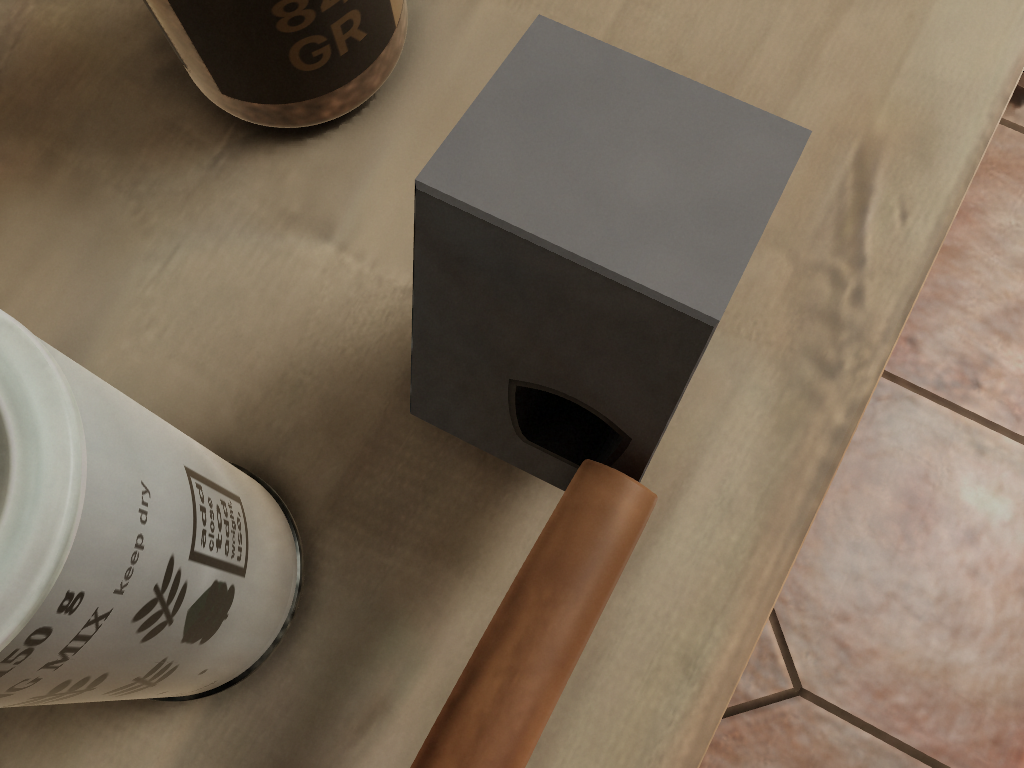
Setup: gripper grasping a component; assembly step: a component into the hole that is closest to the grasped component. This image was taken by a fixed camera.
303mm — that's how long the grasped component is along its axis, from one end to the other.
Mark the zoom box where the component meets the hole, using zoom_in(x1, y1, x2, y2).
zoom_in(340, 208, 900, 768)
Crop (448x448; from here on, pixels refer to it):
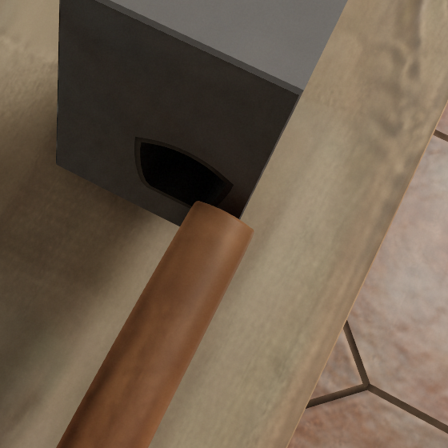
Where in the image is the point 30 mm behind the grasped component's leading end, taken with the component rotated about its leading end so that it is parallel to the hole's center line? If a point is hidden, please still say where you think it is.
(155, 357)
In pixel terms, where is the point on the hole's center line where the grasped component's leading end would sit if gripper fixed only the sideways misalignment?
(172, 188)
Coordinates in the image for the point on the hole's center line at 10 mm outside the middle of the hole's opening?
(156, 218)
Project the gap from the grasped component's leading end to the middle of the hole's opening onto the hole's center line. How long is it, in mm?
3 mm
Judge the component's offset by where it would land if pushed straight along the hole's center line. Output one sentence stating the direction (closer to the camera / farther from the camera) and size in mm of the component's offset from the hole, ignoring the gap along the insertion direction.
The component is 2 mm farther from the camera.
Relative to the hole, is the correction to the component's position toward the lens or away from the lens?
Toward the lens
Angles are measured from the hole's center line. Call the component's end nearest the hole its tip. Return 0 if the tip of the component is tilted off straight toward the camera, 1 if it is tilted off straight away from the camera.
0
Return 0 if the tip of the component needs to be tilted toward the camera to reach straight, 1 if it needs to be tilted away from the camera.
1
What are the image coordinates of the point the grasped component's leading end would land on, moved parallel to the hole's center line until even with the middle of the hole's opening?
(229, 208)
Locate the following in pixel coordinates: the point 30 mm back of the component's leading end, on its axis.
(148, 360)
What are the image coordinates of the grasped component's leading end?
(223, 219)
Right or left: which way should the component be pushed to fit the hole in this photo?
It should be pushed to the left.
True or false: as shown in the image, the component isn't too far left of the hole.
True
